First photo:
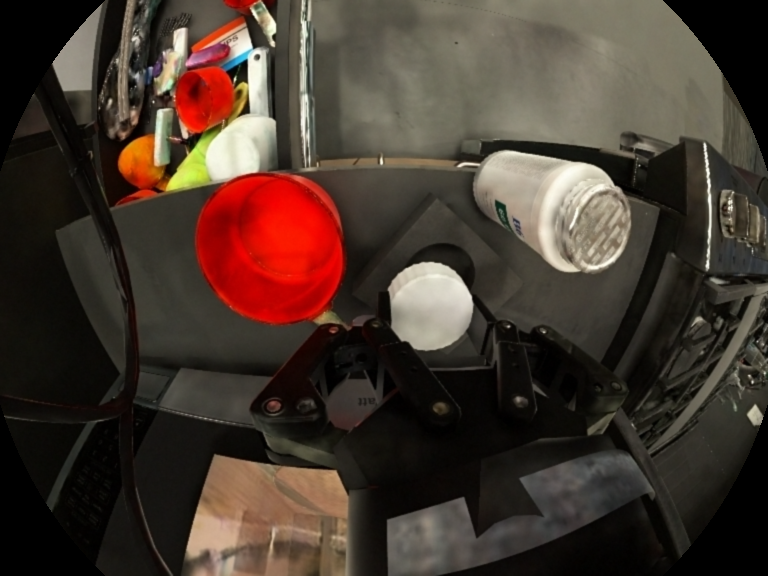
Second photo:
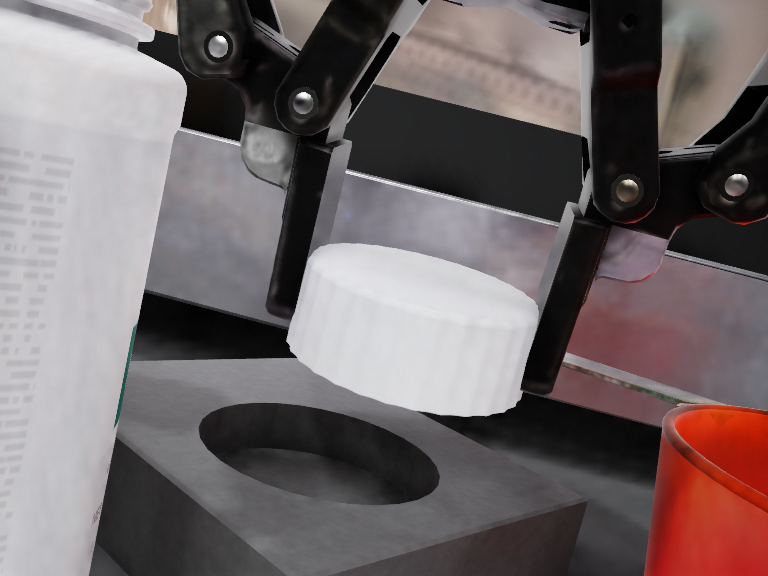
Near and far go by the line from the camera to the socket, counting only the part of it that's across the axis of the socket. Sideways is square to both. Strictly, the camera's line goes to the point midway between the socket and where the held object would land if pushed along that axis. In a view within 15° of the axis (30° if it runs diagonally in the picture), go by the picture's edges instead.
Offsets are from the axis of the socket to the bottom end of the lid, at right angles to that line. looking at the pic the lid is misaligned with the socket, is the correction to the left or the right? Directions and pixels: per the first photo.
to the right

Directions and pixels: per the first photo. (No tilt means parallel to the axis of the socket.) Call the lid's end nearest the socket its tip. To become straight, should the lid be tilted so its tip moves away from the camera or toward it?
It should be tilted so its tip moves toward the camera.
